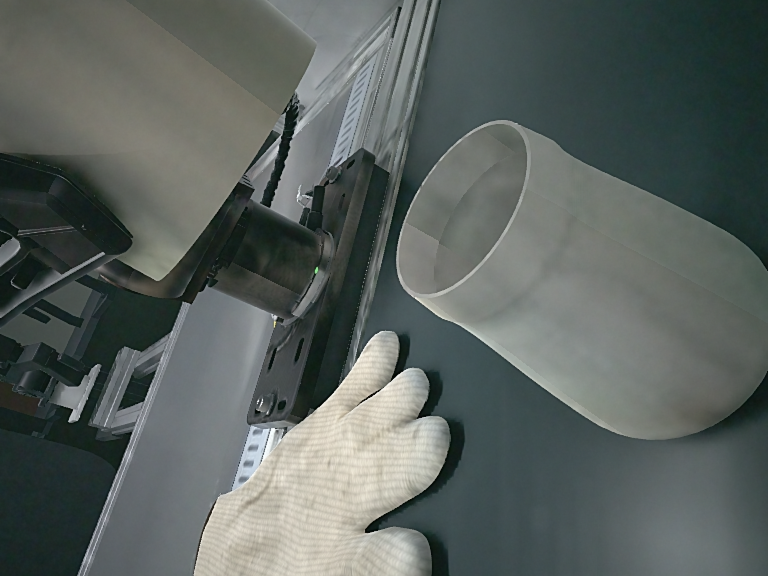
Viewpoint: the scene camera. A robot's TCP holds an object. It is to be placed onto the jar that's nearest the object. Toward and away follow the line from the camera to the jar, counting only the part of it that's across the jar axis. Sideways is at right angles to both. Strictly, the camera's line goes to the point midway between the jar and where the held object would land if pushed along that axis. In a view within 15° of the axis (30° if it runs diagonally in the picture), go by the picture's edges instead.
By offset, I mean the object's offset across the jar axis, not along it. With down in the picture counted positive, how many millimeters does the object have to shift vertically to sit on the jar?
-13.7 mm
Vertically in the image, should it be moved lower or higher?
Higher
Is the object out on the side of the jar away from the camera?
No
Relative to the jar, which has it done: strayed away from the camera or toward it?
toward
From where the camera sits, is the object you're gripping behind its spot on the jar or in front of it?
In front
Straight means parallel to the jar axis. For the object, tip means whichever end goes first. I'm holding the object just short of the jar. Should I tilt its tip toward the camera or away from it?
Away from the camera.
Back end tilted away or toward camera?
away
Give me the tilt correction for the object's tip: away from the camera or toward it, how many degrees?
Away from the camera, 3.6°
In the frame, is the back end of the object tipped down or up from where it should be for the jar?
up
